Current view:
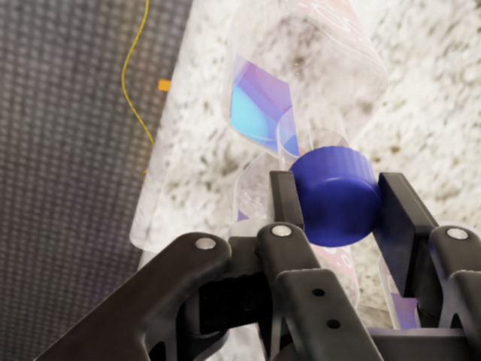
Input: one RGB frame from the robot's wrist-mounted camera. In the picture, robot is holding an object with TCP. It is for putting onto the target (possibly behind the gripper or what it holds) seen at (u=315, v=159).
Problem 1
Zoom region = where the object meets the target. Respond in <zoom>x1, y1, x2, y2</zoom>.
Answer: <zoom>230, 80, 410, 260</zoom>
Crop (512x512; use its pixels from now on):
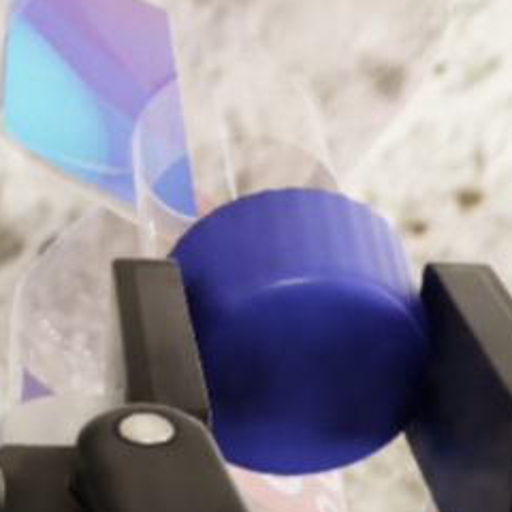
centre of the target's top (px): (242, 226)
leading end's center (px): (283, 295)
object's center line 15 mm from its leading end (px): (300, 374)
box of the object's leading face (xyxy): [156, 187, 413, 393]
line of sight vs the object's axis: 37°
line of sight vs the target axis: 33°
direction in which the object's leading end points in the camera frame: [0.01, -0.59, 0.81]
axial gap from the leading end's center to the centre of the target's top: 10 mm
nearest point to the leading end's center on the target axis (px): (251, 272)
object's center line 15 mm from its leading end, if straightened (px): (299, 371)
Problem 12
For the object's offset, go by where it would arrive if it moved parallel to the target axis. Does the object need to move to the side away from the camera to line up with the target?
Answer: No
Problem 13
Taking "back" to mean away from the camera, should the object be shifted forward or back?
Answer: forward
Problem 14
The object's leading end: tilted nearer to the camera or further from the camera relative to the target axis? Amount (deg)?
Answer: nearer, 2°
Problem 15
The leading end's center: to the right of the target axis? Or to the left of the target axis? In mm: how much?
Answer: right, 3 mm
